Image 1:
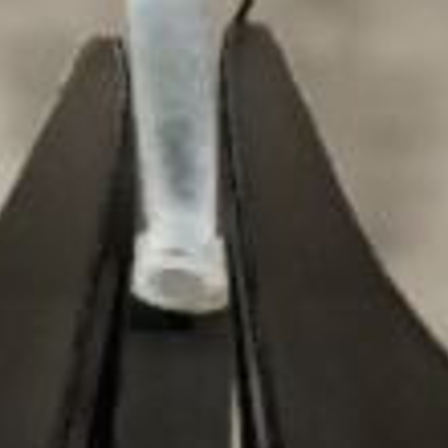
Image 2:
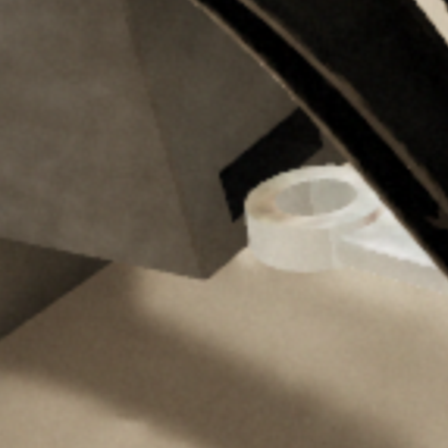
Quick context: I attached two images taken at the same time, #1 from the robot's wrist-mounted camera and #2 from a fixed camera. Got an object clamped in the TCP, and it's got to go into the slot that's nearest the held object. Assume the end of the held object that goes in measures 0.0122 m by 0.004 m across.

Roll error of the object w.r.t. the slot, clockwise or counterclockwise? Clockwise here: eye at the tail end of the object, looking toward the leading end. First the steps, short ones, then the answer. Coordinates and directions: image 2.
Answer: Across its leading end, its midline runs from [261, 182] to [267, 223]
Matched to the slot, that would run from [259, 183] to [268, 222]
So it's rolled about 7° clockwise
So: clockwise

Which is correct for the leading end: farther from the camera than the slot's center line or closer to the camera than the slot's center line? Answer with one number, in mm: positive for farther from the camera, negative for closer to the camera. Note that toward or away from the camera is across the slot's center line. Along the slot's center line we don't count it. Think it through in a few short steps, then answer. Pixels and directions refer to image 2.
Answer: Image 2: leading end at [264, 203], slot at [271, 159]
Image 1: leading end at [183, 297], slot at [134, 312]
Let g be the gap along the axis, d the offset away from image 2's camera, and s the offset downward in image 2
s ≈ 3.9 mm
In image 2 it looks 0.0 mm out along the axis: 0.77 g + 0.64 d - 0.01 s = 0.0
In image 1 it looks 5.8 mm across the axis (right is positive): -0.62 d + 0.78 s = 5.8
Solving: g = 3.7 mm, d = -4.4 mm
So: -4.4

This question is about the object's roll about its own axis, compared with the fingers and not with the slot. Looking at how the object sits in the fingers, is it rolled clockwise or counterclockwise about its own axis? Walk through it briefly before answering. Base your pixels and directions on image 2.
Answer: Across its leading end, its midline runs from [261, 182] to [267, 223]
Square in the fingers, that would run from [259, 184] to [269, 221]
So it's rolled about 9° clockwise
So: clockwise

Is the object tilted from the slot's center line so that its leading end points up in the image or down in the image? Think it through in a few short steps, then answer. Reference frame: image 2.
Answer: Leading end at [264, 203]
10 mm back along its center line: [352, 227]
If it were straight, that would be at [353, 219]
The difference has a component of 7.3 px down in the image
At about 11.7 px/mm, that's 7.3 / 11.7 = 0.6 mm
Its tail end leans asin(0.6 / 10) = 3° that way, so its leading end points up in the image
So: up
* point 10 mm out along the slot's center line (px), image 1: [126, 274]
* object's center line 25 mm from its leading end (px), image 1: [177, 175]
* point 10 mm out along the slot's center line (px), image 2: [359, 175]
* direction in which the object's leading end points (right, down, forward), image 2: [-0.71, -0.20, 0.68]
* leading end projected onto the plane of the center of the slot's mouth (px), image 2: [232, 197]
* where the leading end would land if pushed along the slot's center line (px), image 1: [185, 310]
